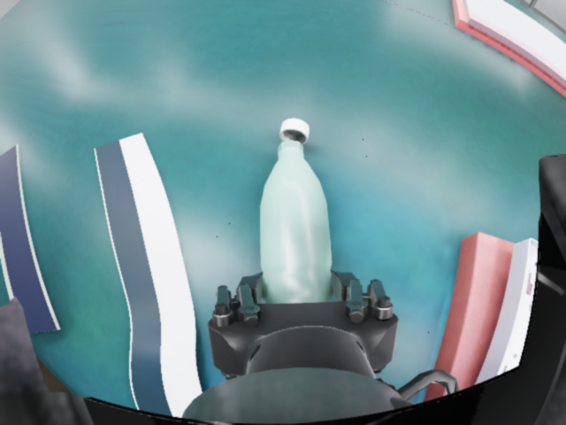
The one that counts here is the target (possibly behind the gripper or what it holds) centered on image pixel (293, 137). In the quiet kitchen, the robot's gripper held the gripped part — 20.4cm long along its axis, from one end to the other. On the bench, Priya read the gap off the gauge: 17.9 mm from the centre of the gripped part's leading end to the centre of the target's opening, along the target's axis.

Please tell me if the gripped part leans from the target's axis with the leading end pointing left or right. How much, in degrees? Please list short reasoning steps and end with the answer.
Leading end at [290, 147]
50 mm back along its center line: [292, 192]
If it were straight, that would be at [280, 192]
The difference has a component of 11.8 px right
At about 1.09 px/mm, that's 11.8 / 1.09 = 10.8 mm
Its back end leans asin(10.8 / 50) = 12° that way, so its leading end points left
Answer: left, 12°

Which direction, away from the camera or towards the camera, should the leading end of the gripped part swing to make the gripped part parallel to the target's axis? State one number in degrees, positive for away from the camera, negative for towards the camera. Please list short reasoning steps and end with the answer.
If it were straight, the gripped part would be seen about 57° from end-on
It's seen about 56° from end-on
Its back end leans 57 - 56 = 1° towards the camera, so its leading end points away from the camera
Answer: -1

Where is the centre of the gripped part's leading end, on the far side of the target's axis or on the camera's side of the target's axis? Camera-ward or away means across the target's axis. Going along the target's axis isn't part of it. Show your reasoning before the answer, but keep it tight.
Leading end at [290, 147], target at [293, 137]
Gap along the axis ≈ 17.9 mm
Pushed straight in, it lands at [293, 132]
Its miss has a component of 4.5 px towards the camera
Scale that way ≈ 0.54 px/mm
Offset = 4.5 / 0.54 = 8.3 mm
Answer: camera's side
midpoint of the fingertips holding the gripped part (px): [296, 274]
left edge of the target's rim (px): [281, 135]
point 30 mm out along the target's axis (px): [288, 161]
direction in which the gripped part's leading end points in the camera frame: [-0.03, -0.94, 0.34]
